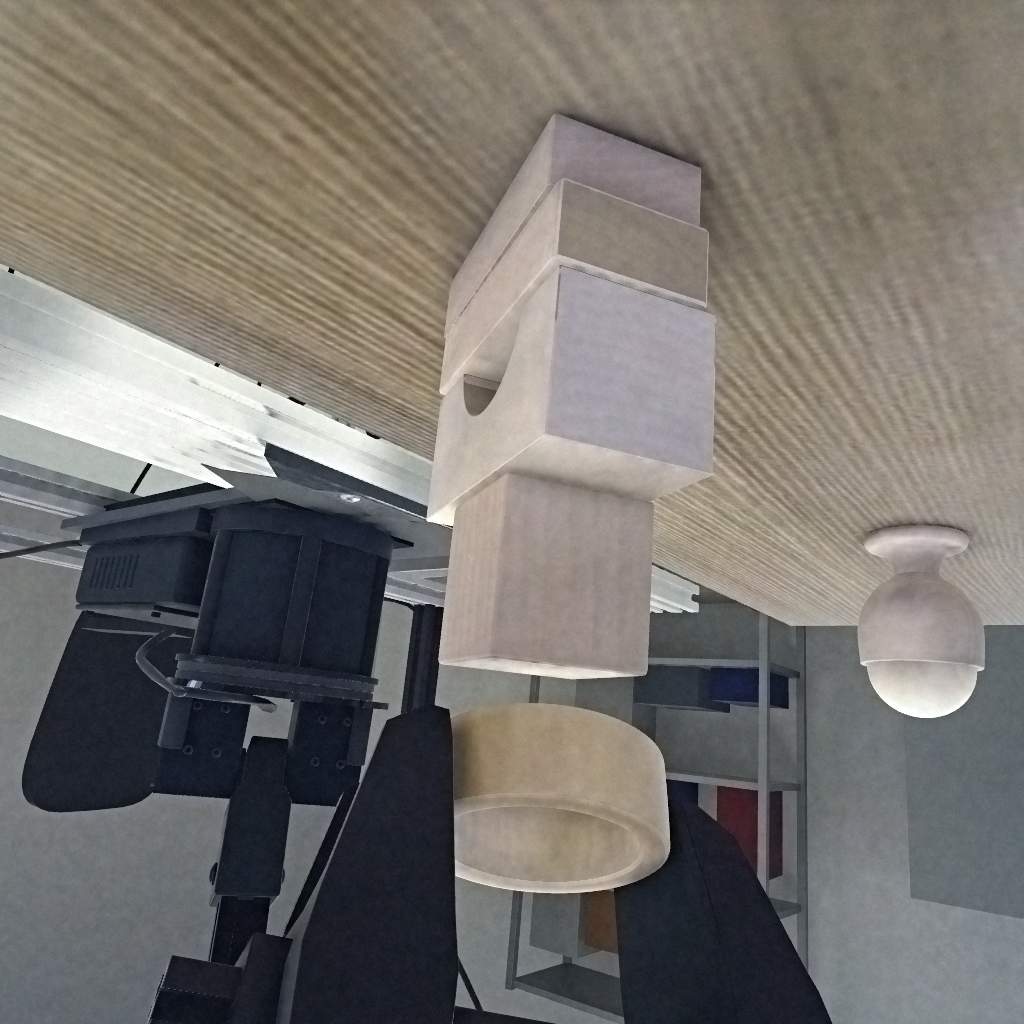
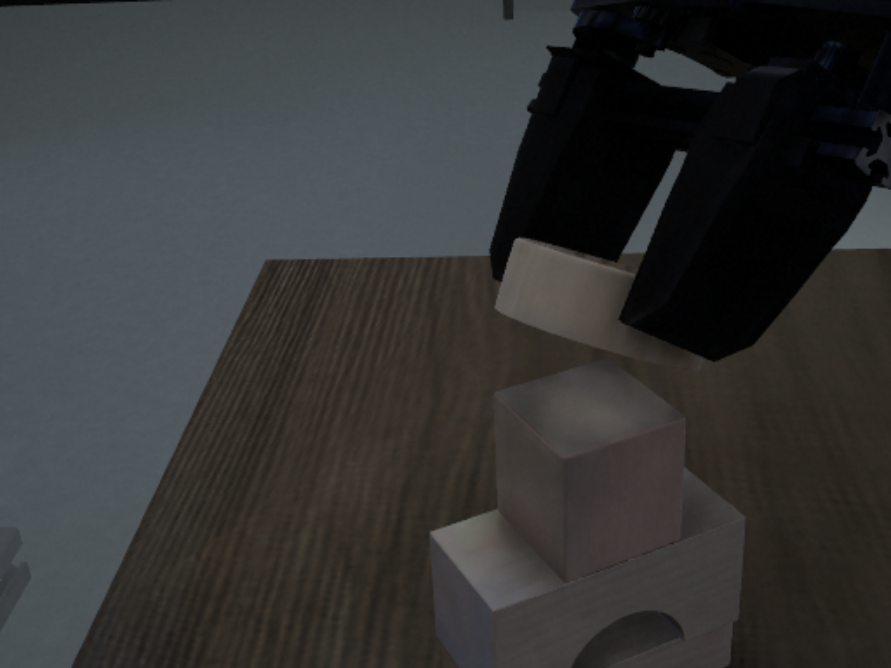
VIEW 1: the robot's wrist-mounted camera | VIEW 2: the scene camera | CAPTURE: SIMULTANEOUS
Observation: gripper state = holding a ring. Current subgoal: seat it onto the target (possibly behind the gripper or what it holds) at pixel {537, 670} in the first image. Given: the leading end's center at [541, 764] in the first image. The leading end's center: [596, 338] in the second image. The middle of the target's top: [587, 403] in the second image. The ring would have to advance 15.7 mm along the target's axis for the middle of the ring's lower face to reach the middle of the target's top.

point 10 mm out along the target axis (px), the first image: [532, 728]
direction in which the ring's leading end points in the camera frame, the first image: [0.07, -0.72, 0.69]
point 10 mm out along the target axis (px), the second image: [587, 360]
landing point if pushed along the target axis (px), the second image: [596, 406]
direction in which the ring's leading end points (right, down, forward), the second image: [-0.28, 0.95, 0.12]
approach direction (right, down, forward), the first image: [0.09, -0.96, 0.26]

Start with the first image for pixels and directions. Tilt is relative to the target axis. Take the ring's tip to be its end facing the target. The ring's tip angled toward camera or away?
away

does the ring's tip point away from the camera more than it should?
yes

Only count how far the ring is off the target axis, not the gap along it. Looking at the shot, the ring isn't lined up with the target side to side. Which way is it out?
Right
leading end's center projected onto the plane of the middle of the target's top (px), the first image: [548, 671]
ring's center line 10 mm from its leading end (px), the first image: [539, 821]
